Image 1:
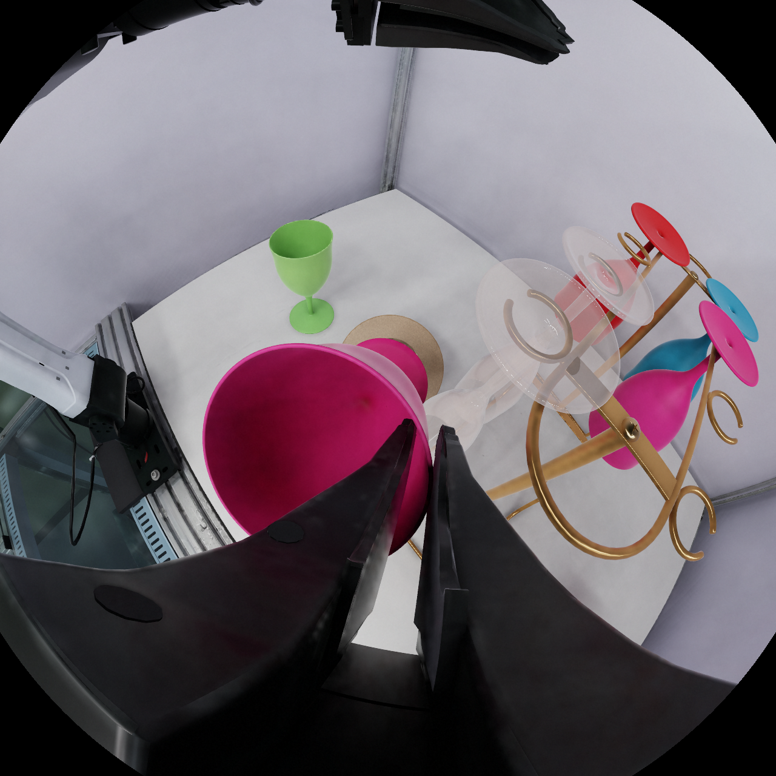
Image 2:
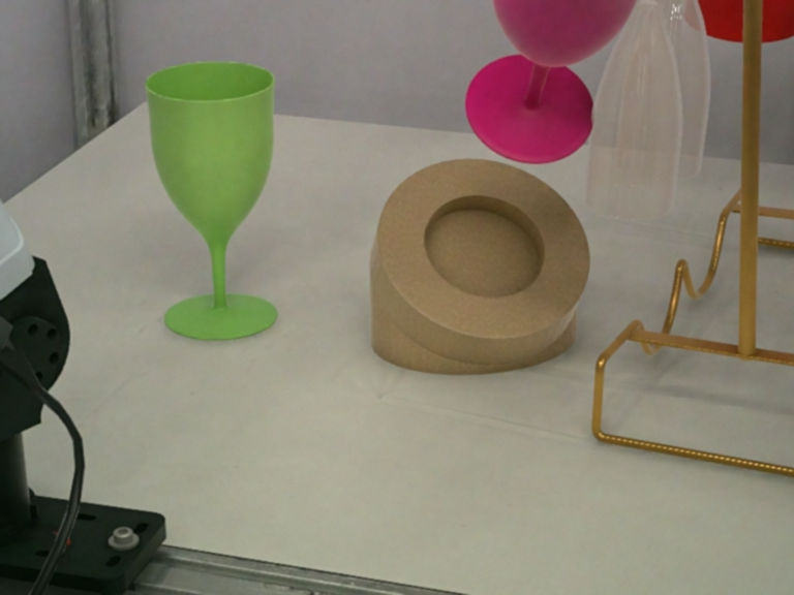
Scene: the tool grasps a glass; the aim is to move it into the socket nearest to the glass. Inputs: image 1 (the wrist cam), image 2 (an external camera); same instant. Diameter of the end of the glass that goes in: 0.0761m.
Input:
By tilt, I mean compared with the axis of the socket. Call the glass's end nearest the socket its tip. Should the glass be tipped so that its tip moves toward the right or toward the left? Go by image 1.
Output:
Its tip should move toward the left.

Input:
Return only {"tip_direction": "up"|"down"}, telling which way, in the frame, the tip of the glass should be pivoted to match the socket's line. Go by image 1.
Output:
{"tip_direction": "down"}

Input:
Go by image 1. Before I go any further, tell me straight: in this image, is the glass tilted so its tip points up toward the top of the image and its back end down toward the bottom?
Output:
Yes
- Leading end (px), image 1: [381, 384]
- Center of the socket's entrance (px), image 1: [389, 368]
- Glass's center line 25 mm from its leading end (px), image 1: [375, 390]
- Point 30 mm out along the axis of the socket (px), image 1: [388, 371]
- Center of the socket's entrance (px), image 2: [484, 245]
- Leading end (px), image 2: [529, 109]
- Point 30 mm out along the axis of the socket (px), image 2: [494, 218]
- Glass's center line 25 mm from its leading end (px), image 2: [536, 85]
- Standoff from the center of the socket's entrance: 142 mm
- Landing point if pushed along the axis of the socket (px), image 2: [481, 245]
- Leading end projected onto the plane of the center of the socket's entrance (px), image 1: [388, 368]
